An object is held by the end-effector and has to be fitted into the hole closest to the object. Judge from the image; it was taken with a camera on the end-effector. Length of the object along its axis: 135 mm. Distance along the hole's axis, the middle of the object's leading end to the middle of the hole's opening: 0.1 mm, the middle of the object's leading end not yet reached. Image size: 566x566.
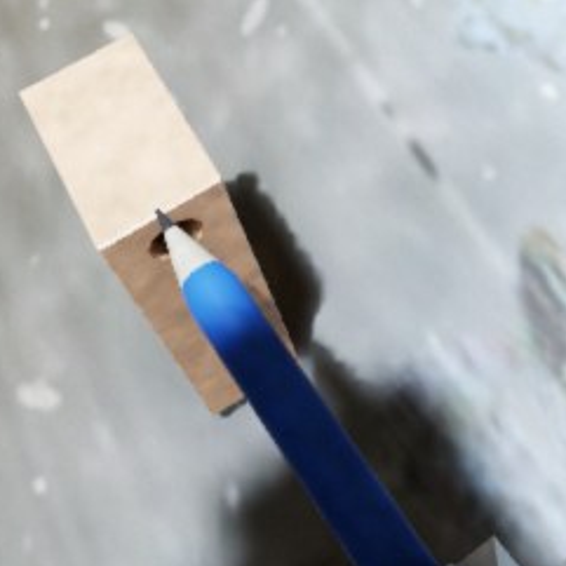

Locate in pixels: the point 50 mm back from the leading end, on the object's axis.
(377, 537)
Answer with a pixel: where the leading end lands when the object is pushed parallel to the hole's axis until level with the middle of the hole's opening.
(156, 209)
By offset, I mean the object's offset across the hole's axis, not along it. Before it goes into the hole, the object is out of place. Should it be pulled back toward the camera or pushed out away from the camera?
Pushed out
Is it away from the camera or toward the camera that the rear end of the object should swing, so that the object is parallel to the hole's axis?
toward
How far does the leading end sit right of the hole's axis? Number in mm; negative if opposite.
-0.4
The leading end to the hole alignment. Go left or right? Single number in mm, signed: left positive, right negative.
-0.4
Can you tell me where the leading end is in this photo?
(156, 210)
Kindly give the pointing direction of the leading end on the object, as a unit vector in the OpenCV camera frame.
[-0.57, -0.63, 0.53]
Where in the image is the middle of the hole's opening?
(176, 239)
